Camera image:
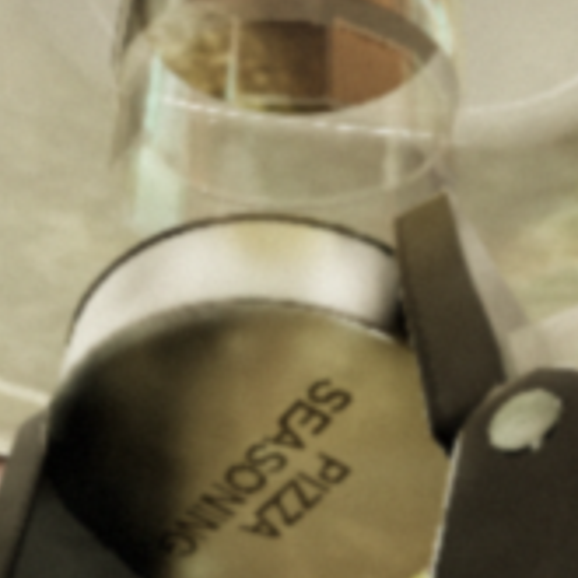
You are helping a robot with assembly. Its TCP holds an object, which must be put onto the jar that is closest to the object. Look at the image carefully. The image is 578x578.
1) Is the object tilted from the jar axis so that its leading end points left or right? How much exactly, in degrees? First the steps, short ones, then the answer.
Leading end at [270, 387]
10 mm back along its center line: [266, 450]
If it were straight, that would be at [267, 475]
The difference has a component of 1.5 px left
At about 9.84 px/mm, that's 1.5 / 9.84 = 0.2 mm
Its rear end leans asin(0.2 / 10) = 1° that way, so its leading end points right
So: 1 degree right
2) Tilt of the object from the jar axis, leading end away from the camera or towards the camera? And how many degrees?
28 degrees away
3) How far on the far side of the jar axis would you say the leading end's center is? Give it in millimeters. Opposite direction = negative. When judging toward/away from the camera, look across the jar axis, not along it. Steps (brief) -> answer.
Leading end at [270, 387], jar at [282, 204]
Gap along the axis ≈ 17.3 mm
Pushed straight on, it lands at [275, 249]
Its miss has a component of 45.6 px away from the camera
Scale that way ≈ 4.61 px/mm
Offset = 45.6 / 4.61 = 9.9 mm
So: 9.9
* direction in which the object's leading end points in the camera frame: [-0.06, -0.43, 0.90]
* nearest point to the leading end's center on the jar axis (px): [276, 350]
